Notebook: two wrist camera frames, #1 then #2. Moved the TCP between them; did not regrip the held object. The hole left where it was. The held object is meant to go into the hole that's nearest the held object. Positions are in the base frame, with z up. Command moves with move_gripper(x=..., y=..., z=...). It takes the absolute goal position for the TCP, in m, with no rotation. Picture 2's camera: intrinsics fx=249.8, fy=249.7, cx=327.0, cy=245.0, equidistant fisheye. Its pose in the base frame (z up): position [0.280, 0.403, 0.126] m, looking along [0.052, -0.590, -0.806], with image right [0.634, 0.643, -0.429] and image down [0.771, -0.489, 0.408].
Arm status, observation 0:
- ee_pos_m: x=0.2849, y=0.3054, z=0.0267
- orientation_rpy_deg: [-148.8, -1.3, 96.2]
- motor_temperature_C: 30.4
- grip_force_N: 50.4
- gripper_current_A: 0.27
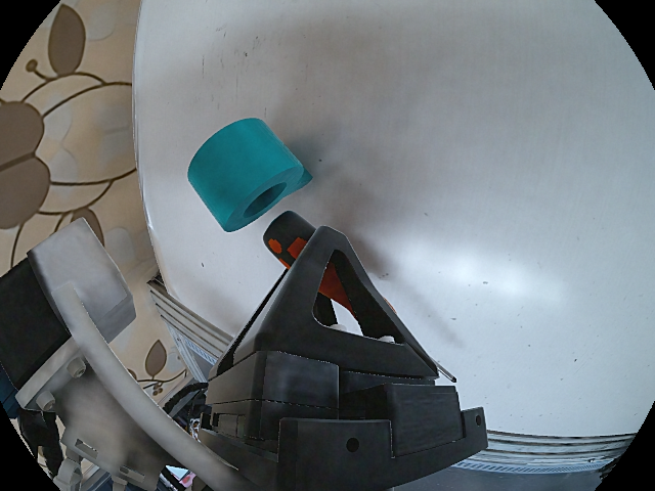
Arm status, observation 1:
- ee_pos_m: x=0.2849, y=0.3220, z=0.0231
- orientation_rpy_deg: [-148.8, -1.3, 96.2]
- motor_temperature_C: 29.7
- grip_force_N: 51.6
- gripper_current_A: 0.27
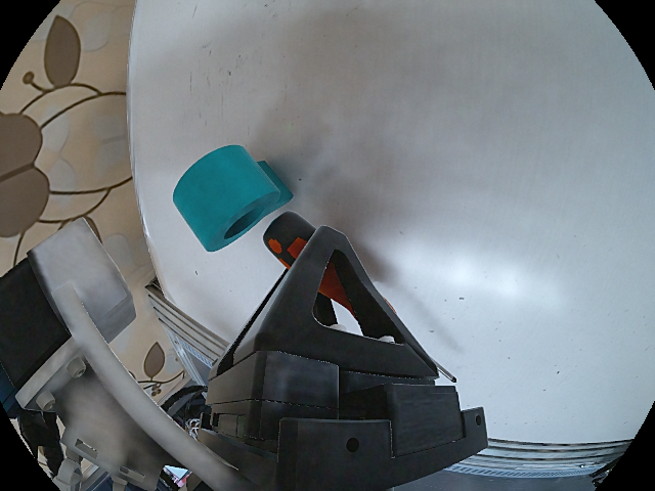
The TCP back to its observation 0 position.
move_gripper(x=0.2849, y=0.3054, z=0.0267)
